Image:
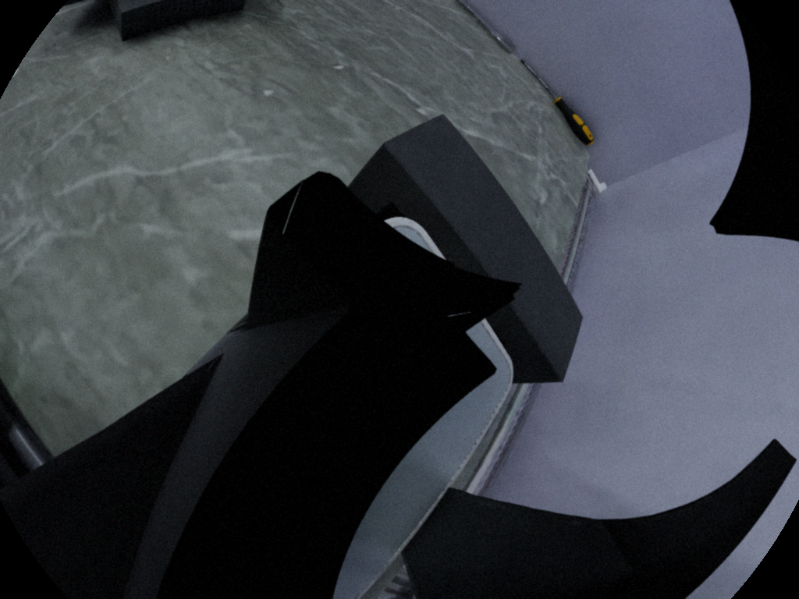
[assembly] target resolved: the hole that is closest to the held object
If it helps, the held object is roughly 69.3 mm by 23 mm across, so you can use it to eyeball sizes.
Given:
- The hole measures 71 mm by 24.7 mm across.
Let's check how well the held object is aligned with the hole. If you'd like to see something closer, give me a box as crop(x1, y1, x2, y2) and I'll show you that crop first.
crop(330, 40, 720, 430)
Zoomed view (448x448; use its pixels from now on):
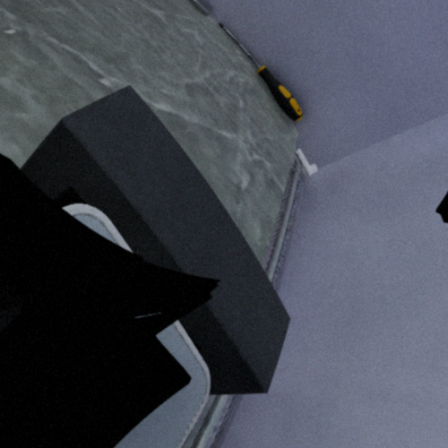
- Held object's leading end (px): [136, 301]
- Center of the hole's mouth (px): [117, 281]
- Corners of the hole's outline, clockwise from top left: [32, 214], [67, 182], [201, 350], [153, 356]
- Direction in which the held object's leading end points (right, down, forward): [0.58, -0.71, 0.40]
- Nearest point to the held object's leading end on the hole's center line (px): [92, 312]
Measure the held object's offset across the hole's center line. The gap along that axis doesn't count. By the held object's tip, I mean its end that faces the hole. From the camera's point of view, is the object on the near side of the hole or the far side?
The near side.
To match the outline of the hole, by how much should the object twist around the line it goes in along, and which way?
Anticlockwise, 10.5°.
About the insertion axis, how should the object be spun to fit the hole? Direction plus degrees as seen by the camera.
CCW 10.5°
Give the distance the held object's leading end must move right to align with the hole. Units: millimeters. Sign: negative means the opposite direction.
-8.0
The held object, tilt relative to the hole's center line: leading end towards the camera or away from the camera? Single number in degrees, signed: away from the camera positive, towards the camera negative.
-7.4
